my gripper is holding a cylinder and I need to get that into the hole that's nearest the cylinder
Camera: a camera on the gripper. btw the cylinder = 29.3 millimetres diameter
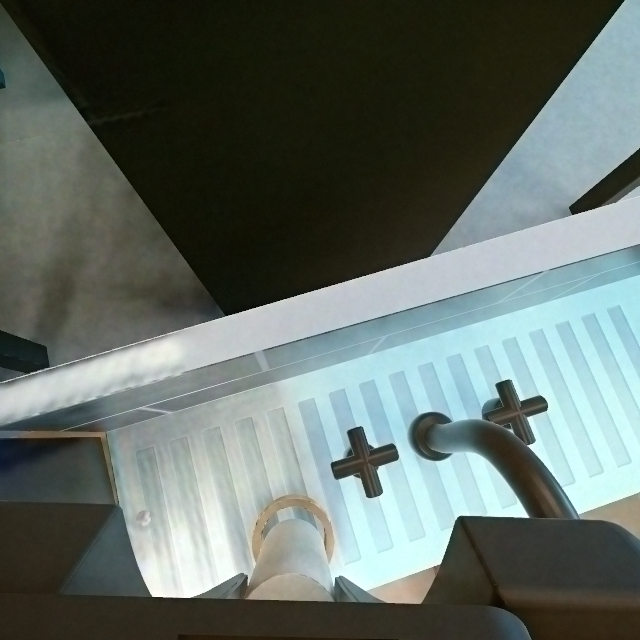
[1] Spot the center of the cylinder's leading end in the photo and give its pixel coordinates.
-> [293, 552]
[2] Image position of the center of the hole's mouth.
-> [293, 542]
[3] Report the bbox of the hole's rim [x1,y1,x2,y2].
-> [260, 506, 326, 578]
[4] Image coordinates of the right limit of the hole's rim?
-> [326, 541]
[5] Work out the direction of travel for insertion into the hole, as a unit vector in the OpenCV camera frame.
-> [-0.06, 0.25, 0.97]
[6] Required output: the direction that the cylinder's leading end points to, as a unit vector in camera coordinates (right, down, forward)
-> [-0.05, 0.27, 0.96]
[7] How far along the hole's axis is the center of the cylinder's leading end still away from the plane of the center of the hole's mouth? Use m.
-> Can't tell exactly when looking along the axis: about 0.000 to 0.020 m. A look from the side would settle it.
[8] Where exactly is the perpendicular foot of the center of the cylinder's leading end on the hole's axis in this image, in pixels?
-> [293, 547]
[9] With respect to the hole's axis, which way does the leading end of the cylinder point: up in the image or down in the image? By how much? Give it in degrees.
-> 1 degree down
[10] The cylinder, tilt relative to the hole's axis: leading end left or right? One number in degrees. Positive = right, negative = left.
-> 1
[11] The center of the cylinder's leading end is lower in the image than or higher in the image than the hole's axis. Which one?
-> lower
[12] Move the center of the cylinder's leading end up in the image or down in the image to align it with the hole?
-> up
